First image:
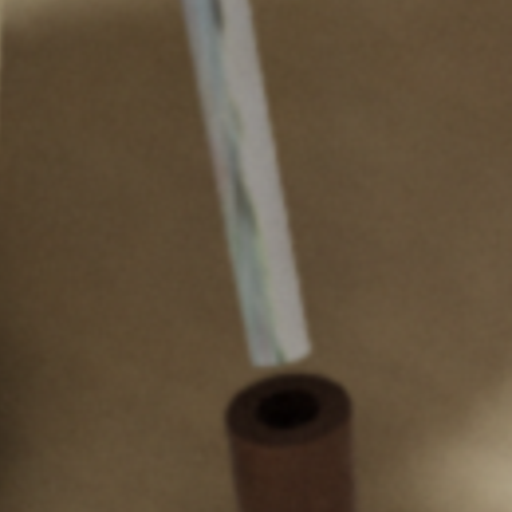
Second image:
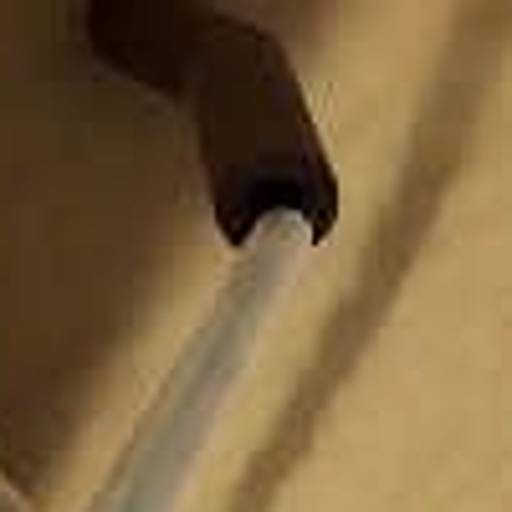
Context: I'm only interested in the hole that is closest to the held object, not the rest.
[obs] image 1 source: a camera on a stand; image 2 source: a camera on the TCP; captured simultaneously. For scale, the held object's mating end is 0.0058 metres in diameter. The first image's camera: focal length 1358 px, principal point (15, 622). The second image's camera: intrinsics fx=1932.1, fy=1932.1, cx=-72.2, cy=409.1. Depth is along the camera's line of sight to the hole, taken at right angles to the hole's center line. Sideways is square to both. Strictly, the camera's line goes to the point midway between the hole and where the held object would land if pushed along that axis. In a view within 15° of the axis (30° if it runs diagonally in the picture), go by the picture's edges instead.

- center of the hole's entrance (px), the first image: (287, 409)
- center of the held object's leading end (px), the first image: (280, 356)
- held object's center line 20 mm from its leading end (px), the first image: (242, 153)
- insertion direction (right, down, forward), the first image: [0.21, 0.71, 0.67]
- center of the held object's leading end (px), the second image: (284, 234)
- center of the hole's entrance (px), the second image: (277, 205)
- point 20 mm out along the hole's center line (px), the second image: (306, 297)
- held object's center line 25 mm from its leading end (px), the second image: (233, 326)
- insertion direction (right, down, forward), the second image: [0.01, -0.53, 0.85]
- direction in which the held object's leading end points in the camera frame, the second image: [0.34, -0.41, 0.85]
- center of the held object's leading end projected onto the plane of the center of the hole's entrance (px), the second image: (275, 207)
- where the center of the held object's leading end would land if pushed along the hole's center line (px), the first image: (285, 408)
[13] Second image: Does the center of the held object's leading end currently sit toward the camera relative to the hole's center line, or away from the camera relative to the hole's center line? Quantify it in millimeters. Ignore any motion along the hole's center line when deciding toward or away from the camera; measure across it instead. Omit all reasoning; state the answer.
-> 0 mm
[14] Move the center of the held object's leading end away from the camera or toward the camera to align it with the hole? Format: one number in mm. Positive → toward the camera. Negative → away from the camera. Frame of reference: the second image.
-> 0
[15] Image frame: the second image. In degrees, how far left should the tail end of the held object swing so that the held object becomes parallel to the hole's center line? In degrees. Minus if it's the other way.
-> -16
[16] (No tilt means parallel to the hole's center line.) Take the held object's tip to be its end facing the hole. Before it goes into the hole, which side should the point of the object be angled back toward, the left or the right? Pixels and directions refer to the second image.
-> It should be angled back toward the left.
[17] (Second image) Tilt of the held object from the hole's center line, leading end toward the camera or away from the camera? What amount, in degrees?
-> 12° away
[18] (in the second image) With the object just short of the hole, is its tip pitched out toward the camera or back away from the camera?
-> Back away from the camera
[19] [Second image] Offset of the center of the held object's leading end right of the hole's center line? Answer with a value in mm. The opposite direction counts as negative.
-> 0
